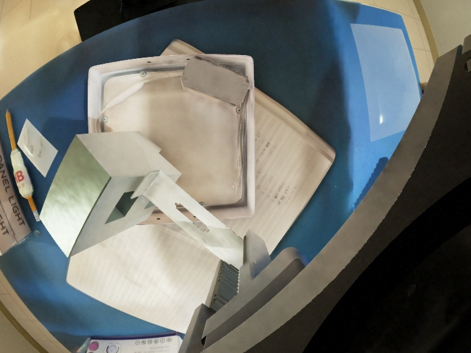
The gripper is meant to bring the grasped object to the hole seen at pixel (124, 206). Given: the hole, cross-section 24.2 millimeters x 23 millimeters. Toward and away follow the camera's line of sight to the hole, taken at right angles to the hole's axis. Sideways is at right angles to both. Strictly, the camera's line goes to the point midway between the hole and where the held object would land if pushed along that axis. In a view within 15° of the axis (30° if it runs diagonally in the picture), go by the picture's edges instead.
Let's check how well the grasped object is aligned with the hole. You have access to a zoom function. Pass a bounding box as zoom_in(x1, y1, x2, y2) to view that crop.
zoom_in(50, 110, 230, 290)
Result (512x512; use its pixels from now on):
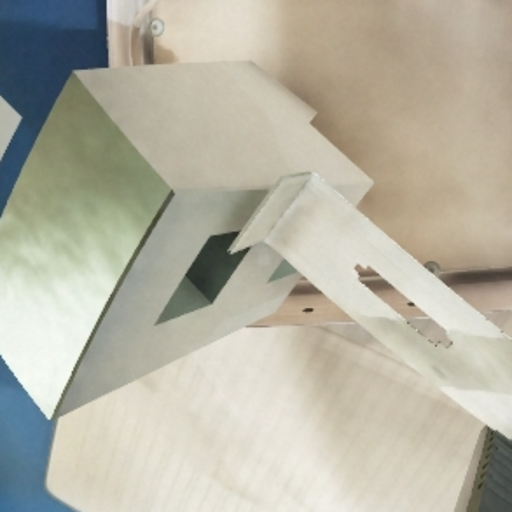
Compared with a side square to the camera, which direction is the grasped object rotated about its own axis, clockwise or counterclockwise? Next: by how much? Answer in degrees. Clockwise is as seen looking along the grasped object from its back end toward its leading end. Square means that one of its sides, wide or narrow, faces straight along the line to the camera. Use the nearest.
counterclockwise, 21 degrees
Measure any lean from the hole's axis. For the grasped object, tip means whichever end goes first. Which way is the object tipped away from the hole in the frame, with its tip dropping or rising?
dropping
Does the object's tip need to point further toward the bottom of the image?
No
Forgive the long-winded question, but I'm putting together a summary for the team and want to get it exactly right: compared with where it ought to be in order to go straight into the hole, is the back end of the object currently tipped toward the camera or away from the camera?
Away
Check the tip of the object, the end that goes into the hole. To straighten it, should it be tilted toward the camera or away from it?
Away from it
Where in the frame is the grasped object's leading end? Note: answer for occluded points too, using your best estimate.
(271, 209)
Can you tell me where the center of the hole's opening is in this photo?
(210, 274)
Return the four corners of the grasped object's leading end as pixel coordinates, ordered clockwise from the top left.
(280, 175), (313, 170), (263, 237), (226, 252)
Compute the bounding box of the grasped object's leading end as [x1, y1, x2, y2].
[226, 170, 313, 252]
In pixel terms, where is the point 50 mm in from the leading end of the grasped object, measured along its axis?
(461, 372)
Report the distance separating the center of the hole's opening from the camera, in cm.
12.9 cm
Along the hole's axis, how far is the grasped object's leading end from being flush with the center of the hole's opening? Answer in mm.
2.0 mm
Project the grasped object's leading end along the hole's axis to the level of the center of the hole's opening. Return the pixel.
(264, 202)
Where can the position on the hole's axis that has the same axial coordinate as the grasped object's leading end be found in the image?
(217, 280)
